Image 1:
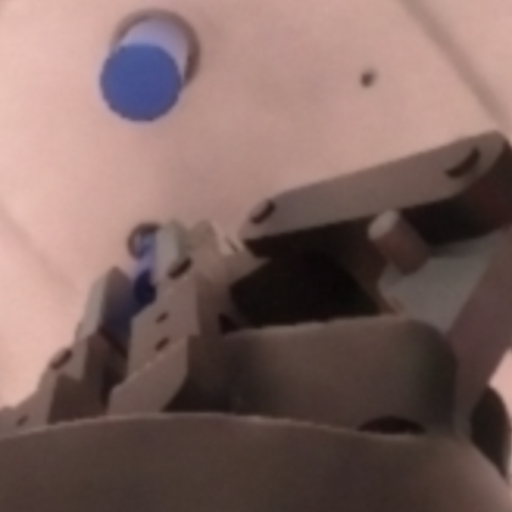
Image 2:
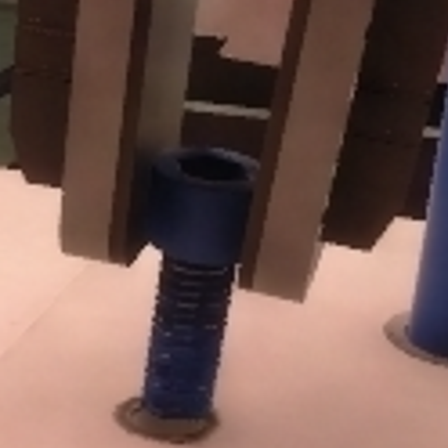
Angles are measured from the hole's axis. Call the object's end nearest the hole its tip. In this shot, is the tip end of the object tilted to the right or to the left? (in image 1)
It's tilted to the left.

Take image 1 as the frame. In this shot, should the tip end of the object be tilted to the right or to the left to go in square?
It should be tilted to the right.

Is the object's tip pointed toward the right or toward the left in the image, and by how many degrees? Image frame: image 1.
Toward the left, 6°
